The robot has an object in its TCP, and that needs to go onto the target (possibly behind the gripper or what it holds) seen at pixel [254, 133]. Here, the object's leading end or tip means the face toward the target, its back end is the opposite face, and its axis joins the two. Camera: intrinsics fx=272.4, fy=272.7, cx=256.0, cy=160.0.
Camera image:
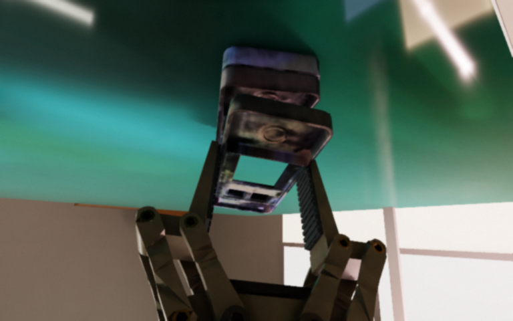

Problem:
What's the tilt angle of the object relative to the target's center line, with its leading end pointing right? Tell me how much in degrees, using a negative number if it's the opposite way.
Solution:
2.8

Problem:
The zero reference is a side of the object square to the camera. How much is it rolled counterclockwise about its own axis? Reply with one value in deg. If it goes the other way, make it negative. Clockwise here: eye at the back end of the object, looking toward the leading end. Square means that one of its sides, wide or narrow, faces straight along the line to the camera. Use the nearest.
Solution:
-11.1

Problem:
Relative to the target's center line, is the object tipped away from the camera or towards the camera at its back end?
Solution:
towards

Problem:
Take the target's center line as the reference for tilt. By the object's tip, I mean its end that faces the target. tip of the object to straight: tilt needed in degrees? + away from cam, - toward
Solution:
-16.7°

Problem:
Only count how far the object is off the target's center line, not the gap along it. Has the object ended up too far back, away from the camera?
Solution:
No

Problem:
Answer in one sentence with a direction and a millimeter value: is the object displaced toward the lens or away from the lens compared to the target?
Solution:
It is displaced 3.9 mm toward the lens.

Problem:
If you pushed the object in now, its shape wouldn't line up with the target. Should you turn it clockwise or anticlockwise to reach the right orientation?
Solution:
Turn it anticlockwise.

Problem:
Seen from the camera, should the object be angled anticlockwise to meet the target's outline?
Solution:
Yes
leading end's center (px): (257, 162)
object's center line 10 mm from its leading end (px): (256, 175)
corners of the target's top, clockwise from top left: (220, 83), (325, 95), (271, 158), (214, 154)
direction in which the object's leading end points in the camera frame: [0.06, -0.85, 0.53]
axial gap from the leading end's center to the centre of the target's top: 24.1 mm
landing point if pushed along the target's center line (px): (258, 131)
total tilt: 16.9°
